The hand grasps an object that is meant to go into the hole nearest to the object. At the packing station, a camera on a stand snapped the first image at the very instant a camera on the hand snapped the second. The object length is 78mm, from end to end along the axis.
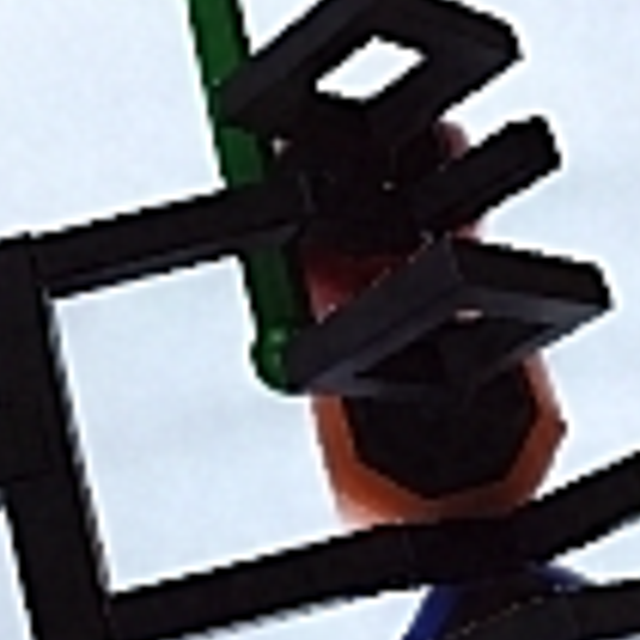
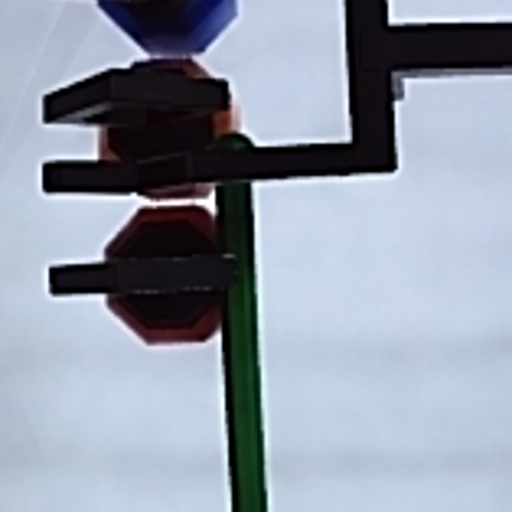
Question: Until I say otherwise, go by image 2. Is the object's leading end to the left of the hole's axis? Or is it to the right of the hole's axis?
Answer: right
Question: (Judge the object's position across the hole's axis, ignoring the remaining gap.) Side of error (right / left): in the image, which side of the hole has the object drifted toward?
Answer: Right
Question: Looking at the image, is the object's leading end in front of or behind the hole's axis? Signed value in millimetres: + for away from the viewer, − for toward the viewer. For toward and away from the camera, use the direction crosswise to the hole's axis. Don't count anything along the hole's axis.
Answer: 9
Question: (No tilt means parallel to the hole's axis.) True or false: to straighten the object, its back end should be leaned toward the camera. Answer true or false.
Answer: true
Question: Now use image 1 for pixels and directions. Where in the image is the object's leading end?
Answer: (301, 391)
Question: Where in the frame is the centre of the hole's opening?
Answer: (440, 304)
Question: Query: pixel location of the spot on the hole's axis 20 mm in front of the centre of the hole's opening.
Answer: (353, 17)
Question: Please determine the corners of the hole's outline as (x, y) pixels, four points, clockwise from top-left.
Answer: (336, 331), (443, 260), (541, 277), (437, 342)
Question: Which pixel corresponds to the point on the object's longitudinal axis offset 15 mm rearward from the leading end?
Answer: (254, 191)
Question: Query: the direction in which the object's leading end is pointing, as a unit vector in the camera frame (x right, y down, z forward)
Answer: [0.31, 0.83, -0.47]
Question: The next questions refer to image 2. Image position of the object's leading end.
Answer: (232, 131)
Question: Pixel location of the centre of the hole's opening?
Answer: (135, 115)
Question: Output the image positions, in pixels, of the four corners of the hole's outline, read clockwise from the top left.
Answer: (76, 120), (121, 105), (195, 111), (147, 124)
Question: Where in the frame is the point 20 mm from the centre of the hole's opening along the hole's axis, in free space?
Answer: (144, 319)
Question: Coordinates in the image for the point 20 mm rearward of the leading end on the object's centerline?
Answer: (239, 314)
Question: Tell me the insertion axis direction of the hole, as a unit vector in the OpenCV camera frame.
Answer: [-0.05, -1.00, -0.02]
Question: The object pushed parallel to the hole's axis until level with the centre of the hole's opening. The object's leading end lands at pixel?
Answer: (232, 125)
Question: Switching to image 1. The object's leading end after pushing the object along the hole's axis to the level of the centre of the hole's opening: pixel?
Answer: (304, 401)
